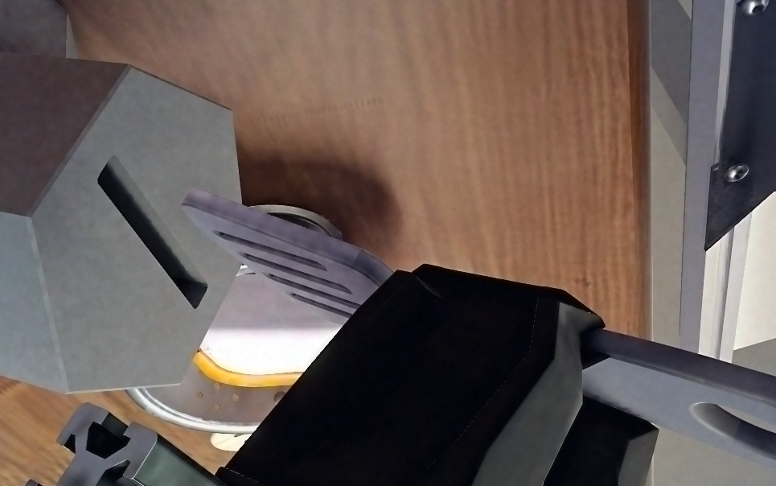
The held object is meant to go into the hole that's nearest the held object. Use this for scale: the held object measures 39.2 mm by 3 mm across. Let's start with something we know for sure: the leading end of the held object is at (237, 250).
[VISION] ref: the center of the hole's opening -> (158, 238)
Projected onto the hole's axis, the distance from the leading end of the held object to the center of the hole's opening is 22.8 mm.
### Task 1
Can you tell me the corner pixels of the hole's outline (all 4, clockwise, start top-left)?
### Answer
(113, 152), (209, 285), (195, 310), (95, 180)
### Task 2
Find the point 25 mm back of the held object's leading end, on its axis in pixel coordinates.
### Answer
(342, 284)
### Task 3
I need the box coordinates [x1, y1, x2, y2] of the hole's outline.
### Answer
[95, 152, 209, 310]
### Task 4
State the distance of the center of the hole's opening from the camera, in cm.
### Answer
17.5 cm
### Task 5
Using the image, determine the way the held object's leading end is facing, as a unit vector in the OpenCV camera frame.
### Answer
[-0.72, -0.20, 0.66]
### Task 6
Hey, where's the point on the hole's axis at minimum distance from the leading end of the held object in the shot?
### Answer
(261, 258)
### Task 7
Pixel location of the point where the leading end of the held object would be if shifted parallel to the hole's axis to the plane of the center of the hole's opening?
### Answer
(130, 230)
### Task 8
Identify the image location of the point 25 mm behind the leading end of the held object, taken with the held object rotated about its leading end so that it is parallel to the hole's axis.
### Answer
(370, 275)
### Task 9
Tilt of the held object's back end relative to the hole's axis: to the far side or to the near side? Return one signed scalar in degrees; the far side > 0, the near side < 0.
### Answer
-17
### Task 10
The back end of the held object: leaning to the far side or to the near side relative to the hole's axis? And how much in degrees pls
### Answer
17° to the near side
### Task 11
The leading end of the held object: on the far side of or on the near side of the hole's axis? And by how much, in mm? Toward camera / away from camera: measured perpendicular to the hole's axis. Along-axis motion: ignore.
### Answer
8 mm to the near side
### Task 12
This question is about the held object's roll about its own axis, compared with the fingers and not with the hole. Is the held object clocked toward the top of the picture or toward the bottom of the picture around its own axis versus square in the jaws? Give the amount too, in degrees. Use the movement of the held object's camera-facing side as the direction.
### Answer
6° down
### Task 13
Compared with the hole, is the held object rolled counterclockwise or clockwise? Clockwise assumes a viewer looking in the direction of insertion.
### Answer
counterclockwise
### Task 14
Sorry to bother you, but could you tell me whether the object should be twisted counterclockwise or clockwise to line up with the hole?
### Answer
Clockwise
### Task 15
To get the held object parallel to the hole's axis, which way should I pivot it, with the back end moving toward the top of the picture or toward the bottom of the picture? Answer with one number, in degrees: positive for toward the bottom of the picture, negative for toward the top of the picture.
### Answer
-5
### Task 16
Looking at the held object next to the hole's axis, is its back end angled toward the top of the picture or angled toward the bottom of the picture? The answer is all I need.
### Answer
down
